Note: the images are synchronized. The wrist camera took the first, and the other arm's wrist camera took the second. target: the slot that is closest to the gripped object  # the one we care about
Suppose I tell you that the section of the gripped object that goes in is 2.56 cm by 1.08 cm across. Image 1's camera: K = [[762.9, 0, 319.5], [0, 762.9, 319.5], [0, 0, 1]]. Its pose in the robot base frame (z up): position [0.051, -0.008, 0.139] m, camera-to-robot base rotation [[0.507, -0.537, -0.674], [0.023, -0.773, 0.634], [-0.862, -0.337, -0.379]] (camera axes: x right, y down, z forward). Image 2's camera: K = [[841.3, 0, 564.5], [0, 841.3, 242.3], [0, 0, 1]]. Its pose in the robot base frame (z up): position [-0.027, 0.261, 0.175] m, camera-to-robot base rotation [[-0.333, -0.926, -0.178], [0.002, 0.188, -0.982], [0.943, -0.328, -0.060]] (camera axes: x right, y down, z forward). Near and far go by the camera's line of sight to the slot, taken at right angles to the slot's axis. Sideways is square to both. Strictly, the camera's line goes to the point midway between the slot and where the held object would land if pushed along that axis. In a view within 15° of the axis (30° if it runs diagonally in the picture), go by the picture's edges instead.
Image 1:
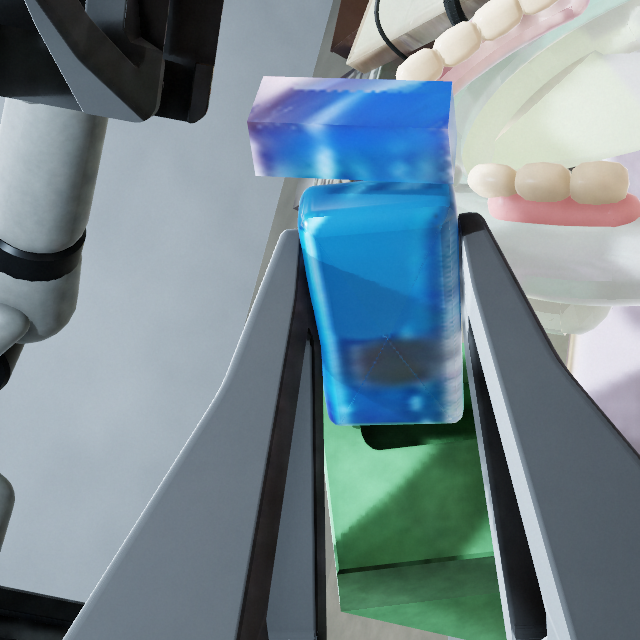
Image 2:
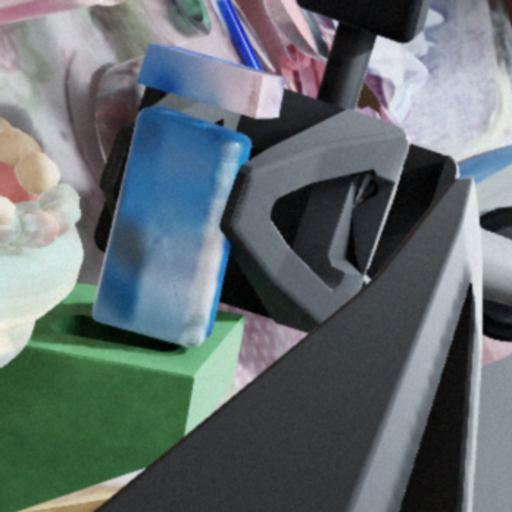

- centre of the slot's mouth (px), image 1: (430, 414)
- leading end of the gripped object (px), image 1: (394, 407)
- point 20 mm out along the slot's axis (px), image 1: (437, 352)
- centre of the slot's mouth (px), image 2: (120, 332)
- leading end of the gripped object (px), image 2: (150, 332)
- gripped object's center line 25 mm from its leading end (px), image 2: (170, 230)
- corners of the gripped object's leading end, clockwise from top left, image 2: (87, 324), (109, 312), (211, 340), (194, 352)
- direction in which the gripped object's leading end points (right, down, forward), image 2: [-0.27, 0.94, 0.19]
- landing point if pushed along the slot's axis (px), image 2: (149, 340)
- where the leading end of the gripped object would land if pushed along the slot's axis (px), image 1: (394, 412)
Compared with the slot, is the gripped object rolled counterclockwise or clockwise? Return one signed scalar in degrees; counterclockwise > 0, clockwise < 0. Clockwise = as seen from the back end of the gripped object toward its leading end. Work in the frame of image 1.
-7.7
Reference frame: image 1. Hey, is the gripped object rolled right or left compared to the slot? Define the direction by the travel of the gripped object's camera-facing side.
left
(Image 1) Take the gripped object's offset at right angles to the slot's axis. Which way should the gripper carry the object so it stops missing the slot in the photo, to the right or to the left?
It should carry it to the right.
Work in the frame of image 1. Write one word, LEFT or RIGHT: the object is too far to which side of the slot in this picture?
LEFT
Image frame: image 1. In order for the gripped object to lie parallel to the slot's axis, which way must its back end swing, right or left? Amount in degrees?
1.4° right
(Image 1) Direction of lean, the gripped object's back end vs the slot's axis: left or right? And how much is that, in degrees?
1.4° left
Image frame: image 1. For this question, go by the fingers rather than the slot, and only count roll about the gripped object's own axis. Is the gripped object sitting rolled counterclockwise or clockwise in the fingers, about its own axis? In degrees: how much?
1.4° clockwise
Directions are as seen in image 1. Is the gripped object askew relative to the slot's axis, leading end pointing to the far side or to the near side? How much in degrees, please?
0.3° to the near side
